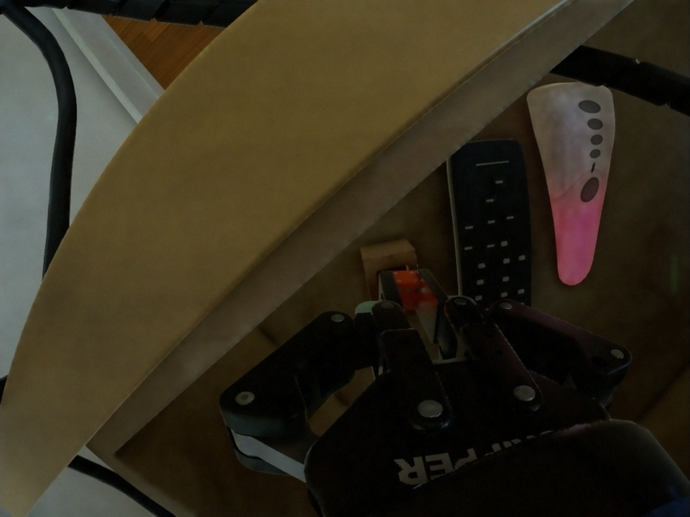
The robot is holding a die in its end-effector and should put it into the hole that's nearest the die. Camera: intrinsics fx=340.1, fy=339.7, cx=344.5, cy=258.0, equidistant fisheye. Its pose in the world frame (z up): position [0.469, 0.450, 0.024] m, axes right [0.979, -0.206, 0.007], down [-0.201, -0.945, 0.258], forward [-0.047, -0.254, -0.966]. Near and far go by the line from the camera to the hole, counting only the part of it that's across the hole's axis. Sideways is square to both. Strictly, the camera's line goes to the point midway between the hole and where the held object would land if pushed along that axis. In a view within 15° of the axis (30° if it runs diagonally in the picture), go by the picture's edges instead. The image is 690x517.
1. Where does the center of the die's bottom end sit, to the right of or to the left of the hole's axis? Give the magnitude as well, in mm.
Right, 3 mm

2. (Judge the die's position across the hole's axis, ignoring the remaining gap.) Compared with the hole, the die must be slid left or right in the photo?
Left

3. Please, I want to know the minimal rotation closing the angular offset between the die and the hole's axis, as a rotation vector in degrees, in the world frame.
[-10, 0, 0]

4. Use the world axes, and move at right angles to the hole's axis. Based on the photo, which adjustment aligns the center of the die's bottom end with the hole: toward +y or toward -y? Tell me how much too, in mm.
-y, 1 mm

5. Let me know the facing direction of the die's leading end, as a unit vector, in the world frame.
[0.00, 0.17, -0.99]

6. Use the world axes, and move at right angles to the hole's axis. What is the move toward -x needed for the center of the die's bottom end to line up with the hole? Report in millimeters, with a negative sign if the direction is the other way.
3

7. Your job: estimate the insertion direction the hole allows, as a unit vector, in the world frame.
[0.00, 0.00, -1.00]

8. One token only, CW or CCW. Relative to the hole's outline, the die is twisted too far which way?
CW

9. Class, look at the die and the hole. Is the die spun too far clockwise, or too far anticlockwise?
clockwise

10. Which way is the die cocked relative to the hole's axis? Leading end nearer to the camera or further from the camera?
Nearer

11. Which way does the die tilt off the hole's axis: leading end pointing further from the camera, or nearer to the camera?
Nearer

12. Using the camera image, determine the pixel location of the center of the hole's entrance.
[394, 283]

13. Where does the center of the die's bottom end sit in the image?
[401, 282]

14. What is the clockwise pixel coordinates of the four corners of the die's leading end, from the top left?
[387, 270], [416, 269], [414, 294], [386, 295]

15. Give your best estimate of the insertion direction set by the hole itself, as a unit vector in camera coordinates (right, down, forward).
[-0.01, -0.26, 0.97]

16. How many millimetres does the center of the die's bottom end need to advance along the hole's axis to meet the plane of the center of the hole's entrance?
4 mm

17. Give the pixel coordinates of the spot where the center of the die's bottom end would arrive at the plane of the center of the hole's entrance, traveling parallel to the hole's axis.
[400, 280]
